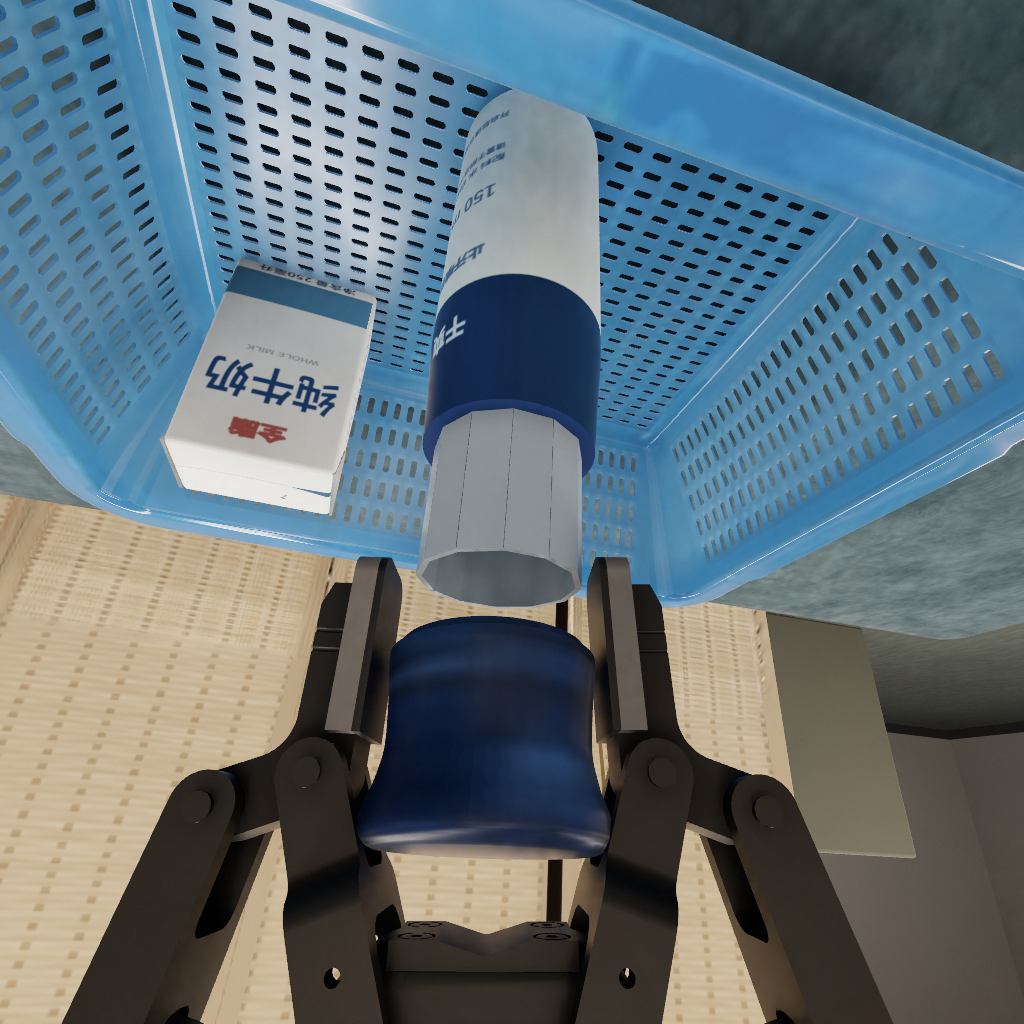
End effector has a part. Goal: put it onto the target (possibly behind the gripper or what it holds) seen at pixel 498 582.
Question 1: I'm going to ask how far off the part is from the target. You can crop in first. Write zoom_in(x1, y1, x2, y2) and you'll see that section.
zoom_in(350, 480, 840, 970)
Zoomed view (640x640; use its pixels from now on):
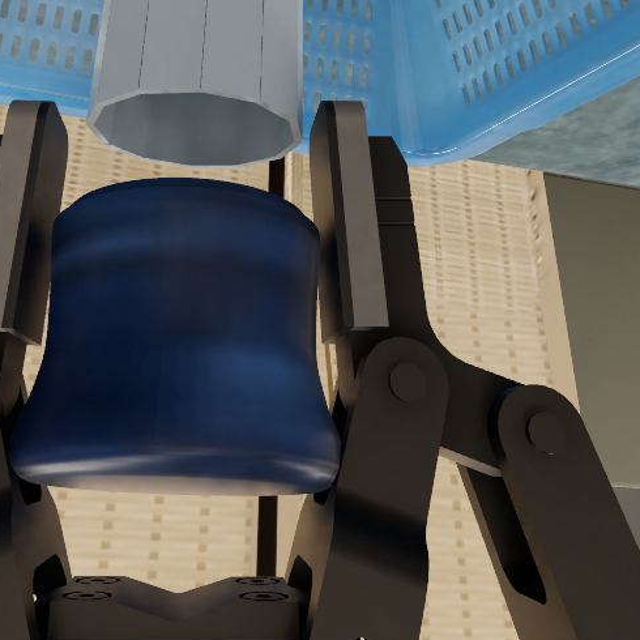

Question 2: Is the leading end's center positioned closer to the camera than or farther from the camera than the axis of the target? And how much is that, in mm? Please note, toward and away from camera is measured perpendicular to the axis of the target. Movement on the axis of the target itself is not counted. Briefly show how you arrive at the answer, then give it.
Leading end at [187, 226], target at [194, 133]
Gap along the axis ≈ 16.0 mm
Pushed straight on, it lands at [194, 138]
Its miss has a component of 5.4 px farther from the camera
Scale that way ≈ 1.98 px/mm
Offset = 5.4 / 1.98 = 2.7 mm
=> farther, 2.7 mm

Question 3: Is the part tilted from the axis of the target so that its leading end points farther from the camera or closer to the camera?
farther

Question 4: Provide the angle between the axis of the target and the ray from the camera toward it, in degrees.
69°

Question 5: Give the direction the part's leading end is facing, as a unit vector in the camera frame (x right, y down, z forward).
[0.03, -0.83, 0.56]
